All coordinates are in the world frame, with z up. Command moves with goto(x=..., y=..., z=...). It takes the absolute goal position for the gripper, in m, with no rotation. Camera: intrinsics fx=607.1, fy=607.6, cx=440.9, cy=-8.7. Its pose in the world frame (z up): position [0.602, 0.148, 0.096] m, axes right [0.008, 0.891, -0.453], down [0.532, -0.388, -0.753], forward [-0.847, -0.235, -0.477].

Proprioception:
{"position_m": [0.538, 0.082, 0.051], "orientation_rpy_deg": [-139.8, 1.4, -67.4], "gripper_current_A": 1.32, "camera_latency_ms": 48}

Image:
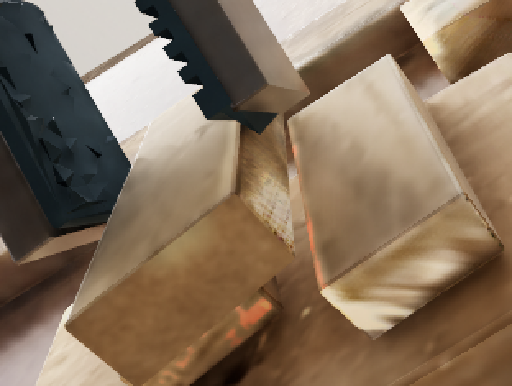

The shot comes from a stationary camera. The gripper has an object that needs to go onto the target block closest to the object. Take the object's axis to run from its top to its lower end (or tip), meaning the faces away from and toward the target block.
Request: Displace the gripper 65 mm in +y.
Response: goto(x=0.538, y=0.147, z=0.051)
